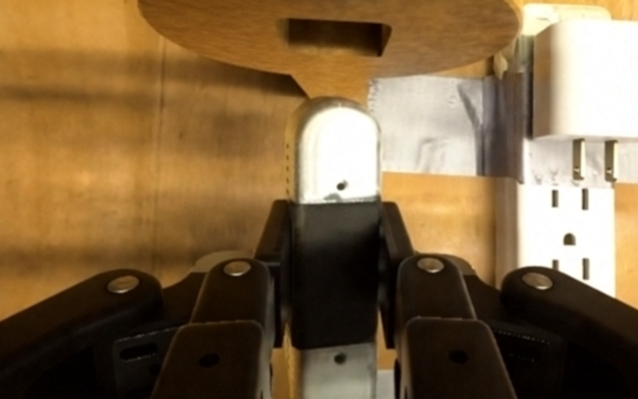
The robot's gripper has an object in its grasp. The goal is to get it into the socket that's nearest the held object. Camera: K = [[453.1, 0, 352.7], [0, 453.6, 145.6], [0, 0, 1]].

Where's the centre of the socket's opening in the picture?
[333, 39]
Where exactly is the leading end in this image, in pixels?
[332, 96]
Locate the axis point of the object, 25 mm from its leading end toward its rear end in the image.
[331, 188]
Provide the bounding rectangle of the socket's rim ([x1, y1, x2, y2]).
[271, 17, 395, 57]
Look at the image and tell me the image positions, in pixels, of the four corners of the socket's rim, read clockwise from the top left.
[271, 17], [395, 23], [381, 57], [284, 52]
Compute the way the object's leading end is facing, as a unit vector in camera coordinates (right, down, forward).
[0.01, -0.99, -0.11]
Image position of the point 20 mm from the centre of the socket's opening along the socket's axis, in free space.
[330, 116]
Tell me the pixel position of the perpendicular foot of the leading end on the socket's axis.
[331, 92]
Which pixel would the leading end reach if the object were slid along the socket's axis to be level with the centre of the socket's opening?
[334, 45]
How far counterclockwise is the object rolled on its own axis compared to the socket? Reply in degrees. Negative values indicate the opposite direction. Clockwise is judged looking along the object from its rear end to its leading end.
-10
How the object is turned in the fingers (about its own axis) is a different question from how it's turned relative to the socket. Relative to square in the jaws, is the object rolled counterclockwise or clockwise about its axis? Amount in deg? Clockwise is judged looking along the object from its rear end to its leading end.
10° clockwise
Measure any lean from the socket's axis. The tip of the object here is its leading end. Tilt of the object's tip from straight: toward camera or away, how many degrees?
Toward, 11°
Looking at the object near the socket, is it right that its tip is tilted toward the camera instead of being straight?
Yes
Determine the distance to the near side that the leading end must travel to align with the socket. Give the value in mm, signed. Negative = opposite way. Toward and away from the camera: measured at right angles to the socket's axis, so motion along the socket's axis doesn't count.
5.3
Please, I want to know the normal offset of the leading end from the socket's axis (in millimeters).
5.3
